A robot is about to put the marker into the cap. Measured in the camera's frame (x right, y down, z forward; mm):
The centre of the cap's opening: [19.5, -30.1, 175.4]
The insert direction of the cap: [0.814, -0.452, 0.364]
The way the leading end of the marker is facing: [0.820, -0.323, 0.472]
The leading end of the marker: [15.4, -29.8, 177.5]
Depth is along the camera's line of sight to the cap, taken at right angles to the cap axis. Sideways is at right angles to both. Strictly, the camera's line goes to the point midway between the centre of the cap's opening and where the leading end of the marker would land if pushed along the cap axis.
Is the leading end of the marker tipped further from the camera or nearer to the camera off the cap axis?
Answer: Further

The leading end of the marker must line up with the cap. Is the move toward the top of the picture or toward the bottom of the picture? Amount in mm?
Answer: Down, 1.4 mm

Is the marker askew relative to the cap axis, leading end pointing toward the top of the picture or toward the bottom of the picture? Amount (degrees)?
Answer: Down, 7°

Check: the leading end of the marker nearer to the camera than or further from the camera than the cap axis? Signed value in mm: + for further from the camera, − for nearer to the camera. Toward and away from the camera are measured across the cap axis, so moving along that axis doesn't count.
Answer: 3.5
